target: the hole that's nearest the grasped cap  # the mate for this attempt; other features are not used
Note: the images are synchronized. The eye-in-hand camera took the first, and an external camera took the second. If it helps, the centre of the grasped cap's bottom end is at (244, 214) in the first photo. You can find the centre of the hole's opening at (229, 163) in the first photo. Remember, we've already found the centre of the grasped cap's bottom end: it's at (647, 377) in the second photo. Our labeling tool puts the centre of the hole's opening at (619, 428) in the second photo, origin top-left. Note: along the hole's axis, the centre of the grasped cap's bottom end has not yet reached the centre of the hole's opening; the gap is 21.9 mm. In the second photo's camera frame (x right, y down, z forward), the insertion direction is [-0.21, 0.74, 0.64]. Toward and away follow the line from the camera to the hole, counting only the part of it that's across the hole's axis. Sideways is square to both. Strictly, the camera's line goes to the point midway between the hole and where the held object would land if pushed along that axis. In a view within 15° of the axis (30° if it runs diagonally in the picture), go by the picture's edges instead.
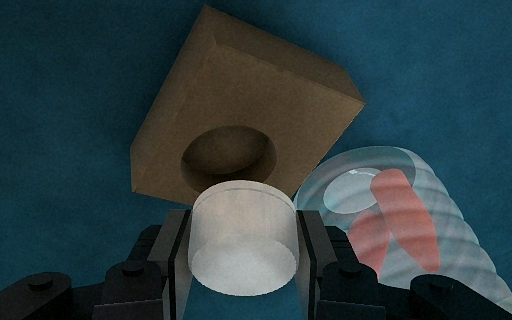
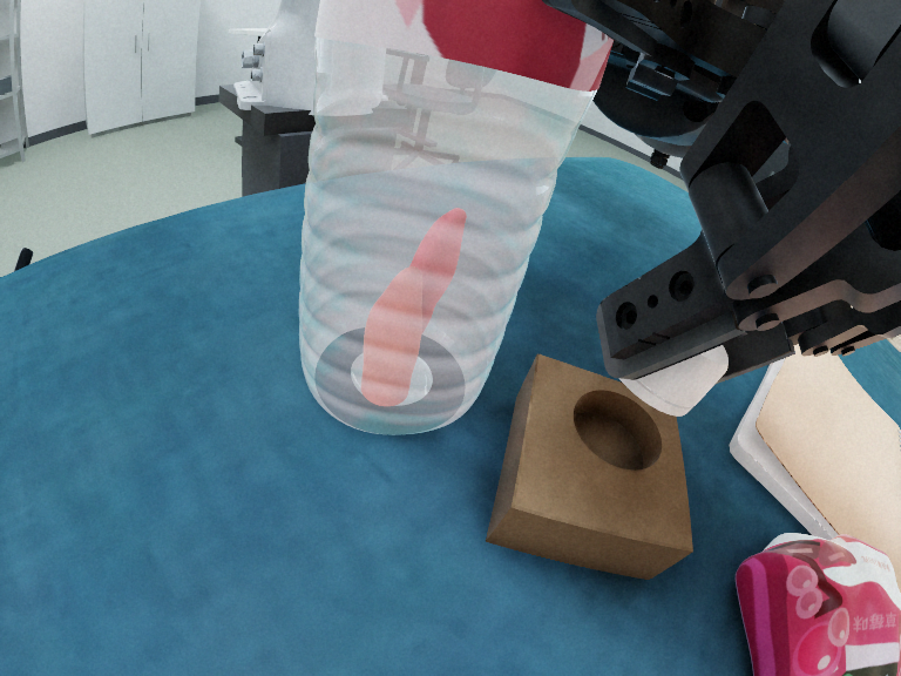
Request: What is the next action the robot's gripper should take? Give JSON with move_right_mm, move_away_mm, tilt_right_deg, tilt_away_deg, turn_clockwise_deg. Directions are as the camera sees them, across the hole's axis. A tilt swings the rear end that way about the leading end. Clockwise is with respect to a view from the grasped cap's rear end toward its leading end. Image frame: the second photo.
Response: {"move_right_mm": 2.4, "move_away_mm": -0.3, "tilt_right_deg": -6, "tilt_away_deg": -9, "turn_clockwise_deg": 0}
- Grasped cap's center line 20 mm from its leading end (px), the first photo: (244, 266)
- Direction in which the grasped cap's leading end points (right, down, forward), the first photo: [-0.01, -0.67, 0.74]
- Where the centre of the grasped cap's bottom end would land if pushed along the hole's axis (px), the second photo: (614, 423)
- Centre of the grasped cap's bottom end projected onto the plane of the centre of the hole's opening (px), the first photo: (232, 167)
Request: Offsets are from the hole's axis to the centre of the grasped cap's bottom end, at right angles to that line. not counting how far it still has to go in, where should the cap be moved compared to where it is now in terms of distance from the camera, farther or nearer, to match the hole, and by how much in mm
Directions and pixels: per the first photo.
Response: nearer, 2 mm
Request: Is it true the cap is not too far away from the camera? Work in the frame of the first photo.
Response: No
